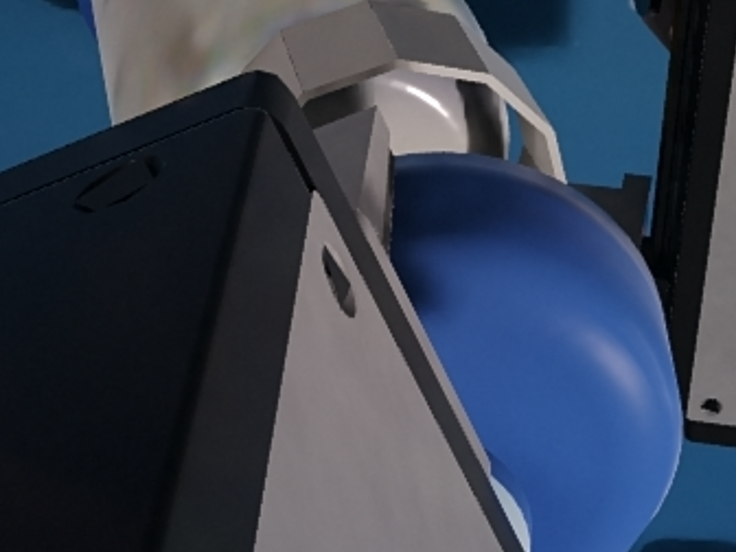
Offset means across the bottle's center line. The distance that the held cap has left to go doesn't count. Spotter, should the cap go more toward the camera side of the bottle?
Yes
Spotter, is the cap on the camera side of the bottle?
No
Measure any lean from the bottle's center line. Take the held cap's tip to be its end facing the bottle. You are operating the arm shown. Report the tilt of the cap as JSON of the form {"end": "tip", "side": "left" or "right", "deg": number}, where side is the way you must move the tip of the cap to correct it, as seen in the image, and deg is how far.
{"end": "tip", "side": "left", "deg": 14}
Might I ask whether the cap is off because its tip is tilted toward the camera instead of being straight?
No
